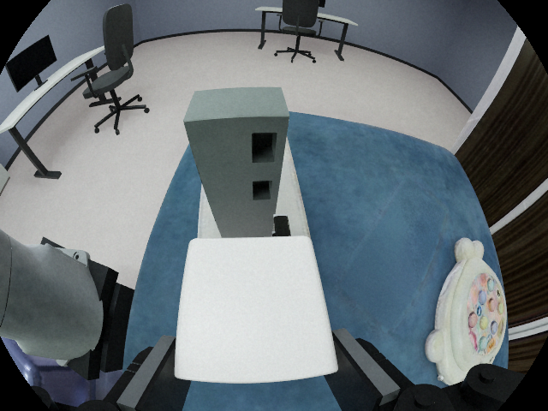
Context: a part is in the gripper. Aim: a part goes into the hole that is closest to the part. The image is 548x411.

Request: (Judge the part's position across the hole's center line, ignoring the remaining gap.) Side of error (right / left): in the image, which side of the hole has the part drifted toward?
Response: Right

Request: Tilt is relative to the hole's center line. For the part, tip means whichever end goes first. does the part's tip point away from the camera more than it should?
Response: yes

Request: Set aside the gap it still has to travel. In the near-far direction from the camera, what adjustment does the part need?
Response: Move it farther from the camera.
